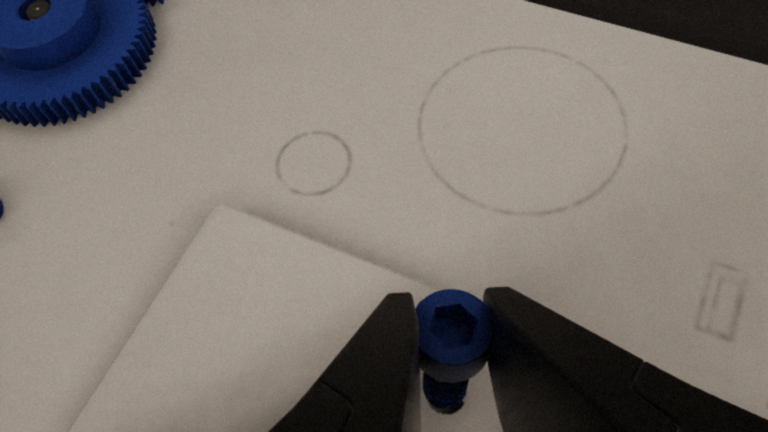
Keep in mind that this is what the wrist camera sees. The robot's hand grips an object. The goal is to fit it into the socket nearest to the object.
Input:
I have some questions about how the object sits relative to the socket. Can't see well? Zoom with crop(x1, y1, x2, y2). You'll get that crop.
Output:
crop(380, 292, 520, 432)
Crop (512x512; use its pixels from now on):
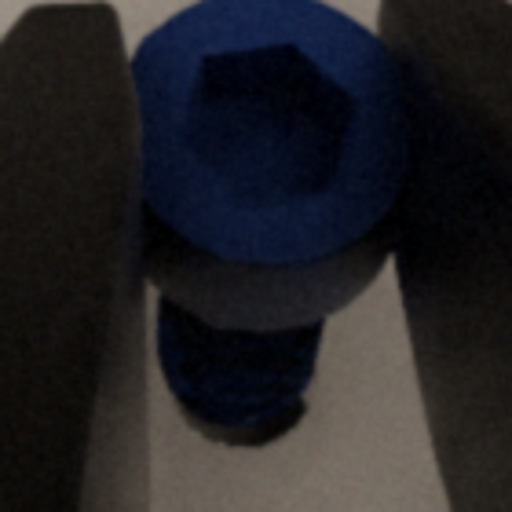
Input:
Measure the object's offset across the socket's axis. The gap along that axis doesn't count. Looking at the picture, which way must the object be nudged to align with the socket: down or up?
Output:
Up
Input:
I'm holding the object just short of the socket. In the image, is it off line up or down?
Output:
down
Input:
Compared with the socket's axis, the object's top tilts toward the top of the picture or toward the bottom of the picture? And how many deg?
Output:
Up, 5 deg
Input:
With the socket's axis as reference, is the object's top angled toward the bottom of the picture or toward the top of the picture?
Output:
Up
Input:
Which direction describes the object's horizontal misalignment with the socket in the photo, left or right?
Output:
Left
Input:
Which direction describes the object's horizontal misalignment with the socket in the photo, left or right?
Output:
Left
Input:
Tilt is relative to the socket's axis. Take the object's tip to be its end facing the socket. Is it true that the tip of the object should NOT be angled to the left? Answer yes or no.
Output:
yes
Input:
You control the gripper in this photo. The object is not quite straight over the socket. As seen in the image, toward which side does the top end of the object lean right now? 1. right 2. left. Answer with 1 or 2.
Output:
1
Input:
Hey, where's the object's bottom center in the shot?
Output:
(235, 349)
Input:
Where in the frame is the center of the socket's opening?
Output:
(241, 371)
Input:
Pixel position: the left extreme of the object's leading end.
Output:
(154, 349)
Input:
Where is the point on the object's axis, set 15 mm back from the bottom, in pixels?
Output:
(249, 240)
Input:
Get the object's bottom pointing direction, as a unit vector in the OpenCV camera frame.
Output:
[0.03, 0.56, 0.83]
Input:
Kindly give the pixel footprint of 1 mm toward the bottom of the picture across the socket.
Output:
16.4
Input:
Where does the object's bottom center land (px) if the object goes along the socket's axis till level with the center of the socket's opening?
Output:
(233, 442)
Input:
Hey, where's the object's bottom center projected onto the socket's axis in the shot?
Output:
(243, 269)
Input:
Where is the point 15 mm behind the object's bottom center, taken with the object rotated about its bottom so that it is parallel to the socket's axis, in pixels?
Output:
(236, 268)
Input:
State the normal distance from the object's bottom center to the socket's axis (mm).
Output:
4.3 mm
